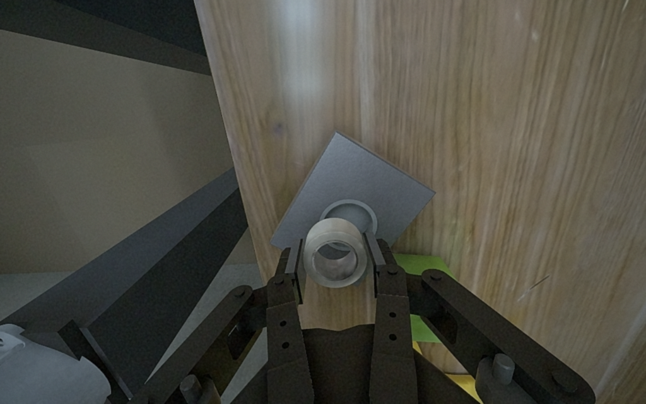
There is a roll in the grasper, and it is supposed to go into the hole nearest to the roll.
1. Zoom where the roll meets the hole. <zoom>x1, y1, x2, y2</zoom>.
<zoom>250, 150, 390, 290</zoom>
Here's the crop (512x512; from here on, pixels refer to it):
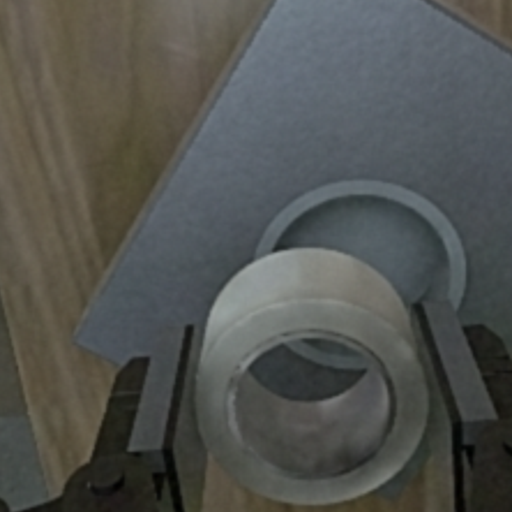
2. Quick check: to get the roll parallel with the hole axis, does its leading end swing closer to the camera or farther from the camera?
Closer
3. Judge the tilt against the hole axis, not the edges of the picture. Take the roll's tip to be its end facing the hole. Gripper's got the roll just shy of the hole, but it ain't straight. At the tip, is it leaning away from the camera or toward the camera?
Away
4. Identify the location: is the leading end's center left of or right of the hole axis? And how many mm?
11.6 mm left
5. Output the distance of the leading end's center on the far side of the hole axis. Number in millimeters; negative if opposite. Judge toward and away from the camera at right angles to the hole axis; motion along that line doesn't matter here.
-2.6
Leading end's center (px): [307, 342]
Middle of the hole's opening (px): [358, 279]
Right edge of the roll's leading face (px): [410, 333]
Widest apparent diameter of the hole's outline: 184 px
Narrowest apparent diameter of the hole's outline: 161 px
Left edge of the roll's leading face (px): [206, 350]
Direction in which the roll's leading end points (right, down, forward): [0.02, -0.31, 0.95]
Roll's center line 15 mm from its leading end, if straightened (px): [309, 388]
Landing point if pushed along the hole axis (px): [306, 273]
